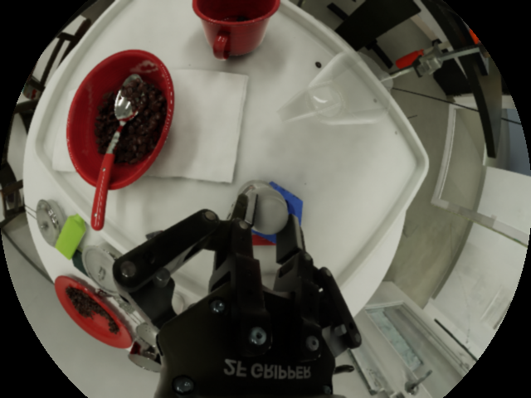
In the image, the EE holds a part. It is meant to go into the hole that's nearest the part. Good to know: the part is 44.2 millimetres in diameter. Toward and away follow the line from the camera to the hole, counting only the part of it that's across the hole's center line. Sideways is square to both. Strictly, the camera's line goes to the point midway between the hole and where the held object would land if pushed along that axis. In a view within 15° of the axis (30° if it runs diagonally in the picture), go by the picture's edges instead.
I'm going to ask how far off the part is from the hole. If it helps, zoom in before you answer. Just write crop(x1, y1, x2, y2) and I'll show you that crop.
crop(180, 110, 330, 260)
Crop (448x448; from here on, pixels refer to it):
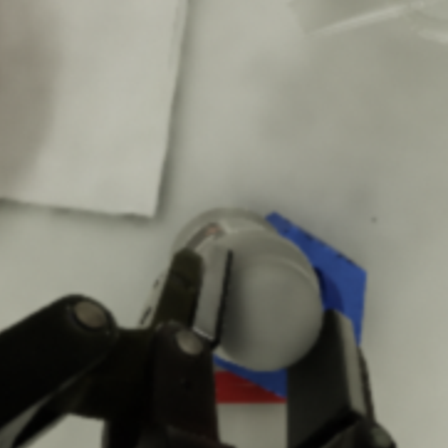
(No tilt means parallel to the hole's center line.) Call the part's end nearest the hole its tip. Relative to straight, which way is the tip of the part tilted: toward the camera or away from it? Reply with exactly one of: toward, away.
away
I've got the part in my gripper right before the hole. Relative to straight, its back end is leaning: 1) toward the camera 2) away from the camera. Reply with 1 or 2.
1
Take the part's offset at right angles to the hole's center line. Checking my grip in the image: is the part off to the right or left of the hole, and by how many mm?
Left, 11.2 mm
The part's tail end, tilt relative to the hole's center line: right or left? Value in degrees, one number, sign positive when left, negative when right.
-4.0
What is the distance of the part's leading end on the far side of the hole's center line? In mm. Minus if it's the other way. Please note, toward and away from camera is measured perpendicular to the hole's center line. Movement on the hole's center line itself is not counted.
-31.2
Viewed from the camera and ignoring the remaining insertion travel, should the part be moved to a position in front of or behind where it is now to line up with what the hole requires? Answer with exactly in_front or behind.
behind
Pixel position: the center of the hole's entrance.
(288, 317)
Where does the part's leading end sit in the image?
(227, 266)
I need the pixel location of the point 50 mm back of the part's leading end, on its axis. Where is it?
(254, 300)
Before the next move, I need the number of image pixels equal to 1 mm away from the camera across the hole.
2.3
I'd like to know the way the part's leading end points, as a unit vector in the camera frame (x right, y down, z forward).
[-0.20, -0.19, 0.96]
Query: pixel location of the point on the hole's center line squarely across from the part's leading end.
(290, 321)
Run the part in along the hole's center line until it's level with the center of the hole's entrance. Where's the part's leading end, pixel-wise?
(226, 263)
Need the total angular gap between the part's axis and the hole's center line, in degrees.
4.3°
